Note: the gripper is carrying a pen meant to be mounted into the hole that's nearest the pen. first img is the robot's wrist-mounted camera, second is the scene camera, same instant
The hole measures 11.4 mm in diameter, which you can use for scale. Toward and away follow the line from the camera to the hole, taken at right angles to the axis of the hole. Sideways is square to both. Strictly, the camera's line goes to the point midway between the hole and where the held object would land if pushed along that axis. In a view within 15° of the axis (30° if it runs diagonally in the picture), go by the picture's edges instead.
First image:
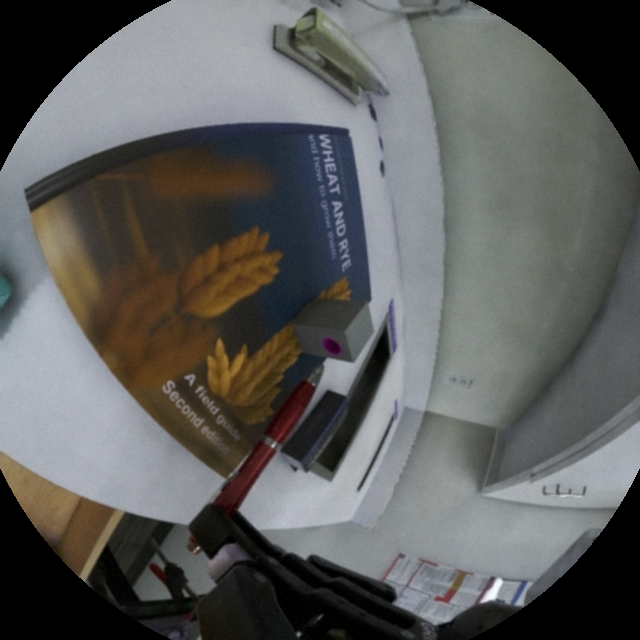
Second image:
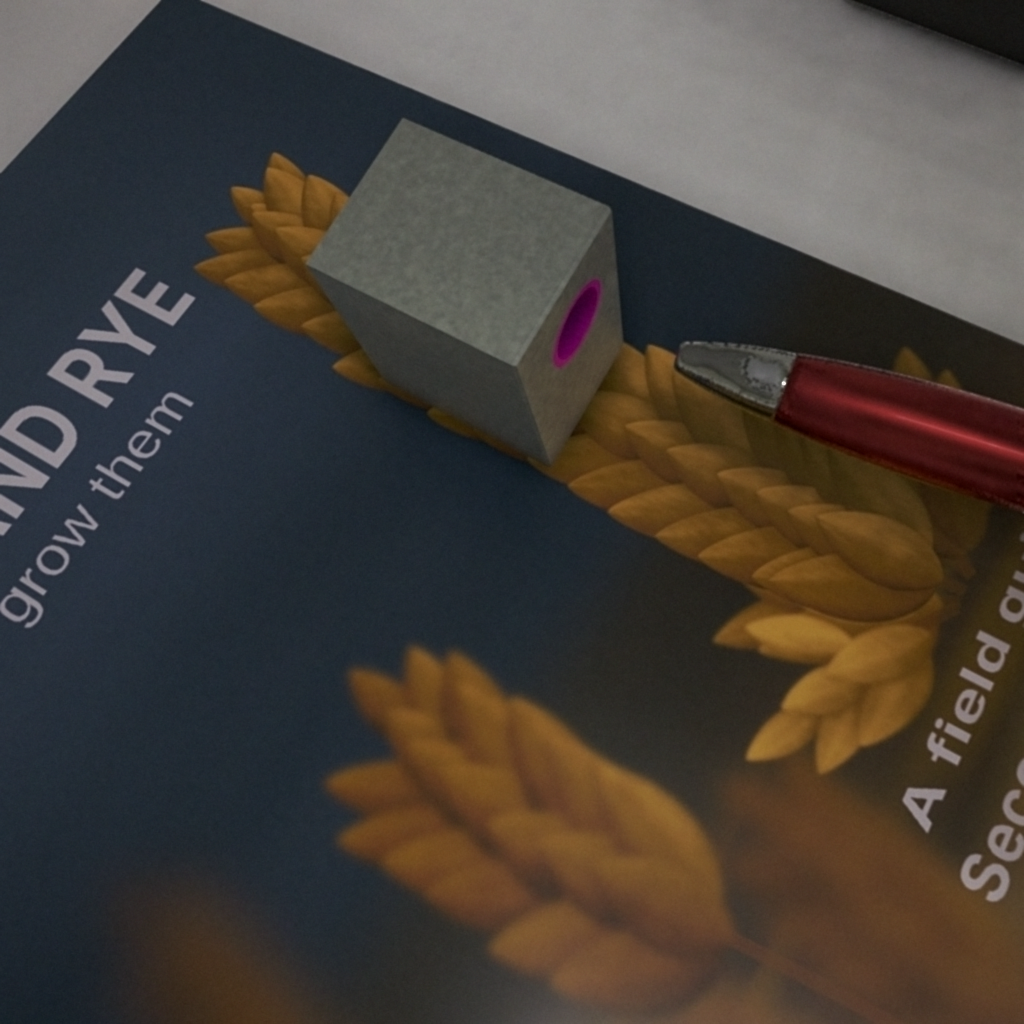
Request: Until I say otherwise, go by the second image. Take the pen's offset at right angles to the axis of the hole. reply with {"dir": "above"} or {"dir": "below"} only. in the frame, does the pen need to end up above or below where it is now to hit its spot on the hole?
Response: {"dir": "below"}

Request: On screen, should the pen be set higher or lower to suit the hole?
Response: lower

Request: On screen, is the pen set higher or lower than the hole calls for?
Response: higher

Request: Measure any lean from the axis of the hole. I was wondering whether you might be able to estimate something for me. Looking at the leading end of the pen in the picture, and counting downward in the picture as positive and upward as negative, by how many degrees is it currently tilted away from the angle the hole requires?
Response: +8°

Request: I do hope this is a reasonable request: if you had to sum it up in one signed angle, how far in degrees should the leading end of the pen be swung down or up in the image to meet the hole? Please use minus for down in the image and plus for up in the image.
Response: +8°

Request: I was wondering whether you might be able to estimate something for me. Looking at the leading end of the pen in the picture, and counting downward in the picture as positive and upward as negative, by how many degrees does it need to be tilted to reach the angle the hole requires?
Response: -8°

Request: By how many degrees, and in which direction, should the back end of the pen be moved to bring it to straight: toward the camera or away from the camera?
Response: 5°, toward the camera

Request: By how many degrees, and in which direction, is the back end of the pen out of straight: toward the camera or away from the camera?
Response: 5°, away from the camera

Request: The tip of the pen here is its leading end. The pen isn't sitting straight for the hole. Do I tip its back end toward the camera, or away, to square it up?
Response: Toward

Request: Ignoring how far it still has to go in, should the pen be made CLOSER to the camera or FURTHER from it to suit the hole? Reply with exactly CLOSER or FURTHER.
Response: FURTHER

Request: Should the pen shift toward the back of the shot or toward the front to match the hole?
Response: Toward the back
